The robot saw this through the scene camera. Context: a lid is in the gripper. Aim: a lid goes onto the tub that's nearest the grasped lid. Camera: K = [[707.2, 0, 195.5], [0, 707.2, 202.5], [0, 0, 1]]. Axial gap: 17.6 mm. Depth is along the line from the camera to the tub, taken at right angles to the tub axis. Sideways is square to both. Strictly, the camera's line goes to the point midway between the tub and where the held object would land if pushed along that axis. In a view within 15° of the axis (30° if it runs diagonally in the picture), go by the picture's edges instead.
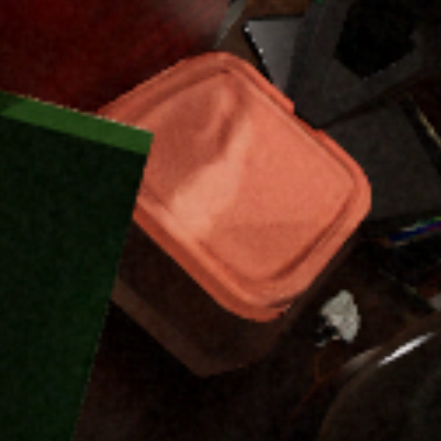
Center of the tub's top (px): (223, 224)
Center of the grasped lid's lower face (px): (233, 174)
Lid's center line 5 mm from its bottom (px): (239, 167)
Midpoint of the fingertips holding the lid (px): (296, 126)
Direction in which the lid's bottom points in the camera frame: [-0.42, 0.55, 0.72]
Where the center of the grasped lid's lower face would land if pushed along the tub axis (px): (223, 196)

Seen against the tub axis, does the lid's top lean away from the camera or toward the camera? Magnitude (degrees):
10 deg away

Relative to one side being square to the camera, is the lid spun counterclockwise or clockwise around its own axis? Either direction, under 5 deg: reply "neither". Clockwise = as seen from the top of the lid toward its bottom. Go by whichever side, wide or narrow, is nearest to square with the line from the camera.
Clockwise

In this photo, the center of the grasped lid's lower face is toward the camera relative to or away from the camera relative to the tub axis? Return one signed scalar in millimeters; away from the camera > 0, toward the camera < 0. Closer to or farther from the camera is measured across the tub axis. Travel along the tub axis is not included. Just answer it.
13

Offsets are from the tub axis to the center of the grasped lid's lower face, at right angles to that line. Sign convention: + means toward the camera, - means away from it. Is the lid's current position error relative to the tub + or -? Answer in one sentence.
The error is -.

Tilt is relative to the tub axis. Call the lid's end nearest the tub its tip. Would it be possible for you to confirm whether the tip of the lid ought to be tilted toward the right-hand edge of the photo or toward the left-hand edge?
It ought to be tilted toward the right-hand edge.

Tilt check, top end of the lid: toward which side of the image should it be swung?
Left

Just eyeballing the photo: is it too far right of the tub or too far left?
It's too far left.

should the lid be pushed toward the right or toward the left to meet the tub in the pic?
toward the right
